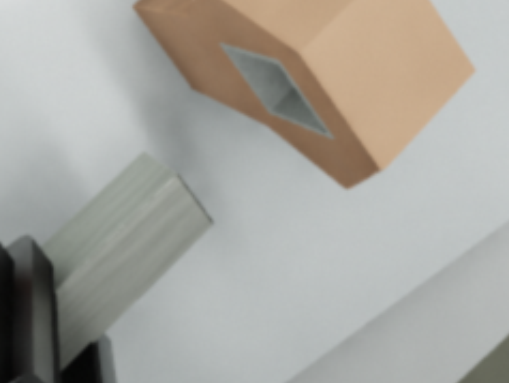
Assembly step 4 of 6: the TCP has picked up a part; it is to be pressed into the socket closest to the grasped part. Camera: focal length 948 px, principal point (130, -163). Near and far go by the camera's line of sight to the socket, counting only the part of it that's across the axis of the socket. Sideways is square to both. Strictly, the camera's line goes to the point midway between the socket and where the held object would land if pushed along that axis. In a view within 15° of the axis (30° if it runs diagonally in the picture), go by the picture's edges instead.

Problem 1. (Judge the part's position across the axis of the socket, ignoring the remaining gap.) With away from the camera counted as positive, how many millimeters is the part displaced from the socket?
4.7 mm
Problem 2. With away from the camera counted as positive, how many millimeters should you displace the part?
-4.7 mm
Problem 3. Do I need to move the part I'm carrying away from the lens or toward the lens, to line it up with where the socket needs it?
I need to move it toward the lens.
